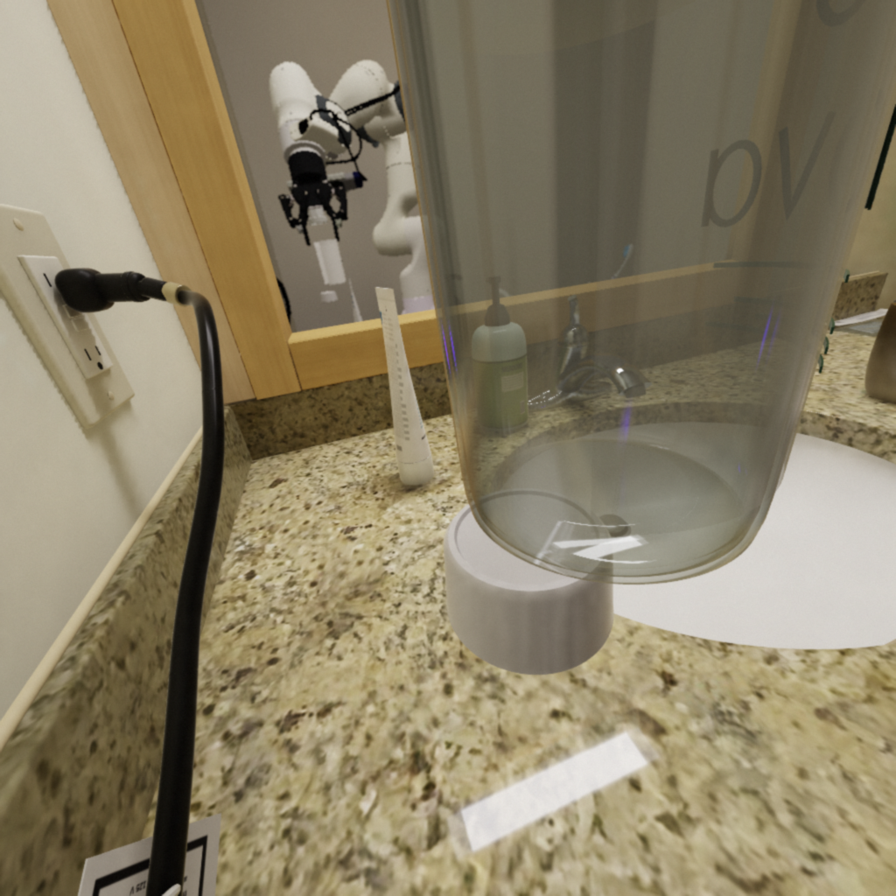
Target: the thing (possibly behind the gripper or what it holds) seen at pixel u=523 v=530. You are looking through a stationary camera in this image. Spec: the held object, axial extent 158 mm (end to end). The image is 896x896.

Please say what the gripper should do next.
Move the held object 14.5 mm to the left and 10.0 mm toward the viewer. Then push it straight on.
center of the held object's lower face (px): (596, 491)
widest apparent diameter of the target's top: 166 px
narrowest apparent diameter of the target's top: 106 px
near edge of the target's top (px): (514, 593)
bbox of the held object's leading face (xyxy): [470, 436, 757, 591]
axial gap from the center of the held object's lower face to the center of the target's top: 3.7 mm
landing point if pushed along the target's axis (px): (596, 505)
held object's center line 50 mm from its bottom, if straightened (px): (615, 221)
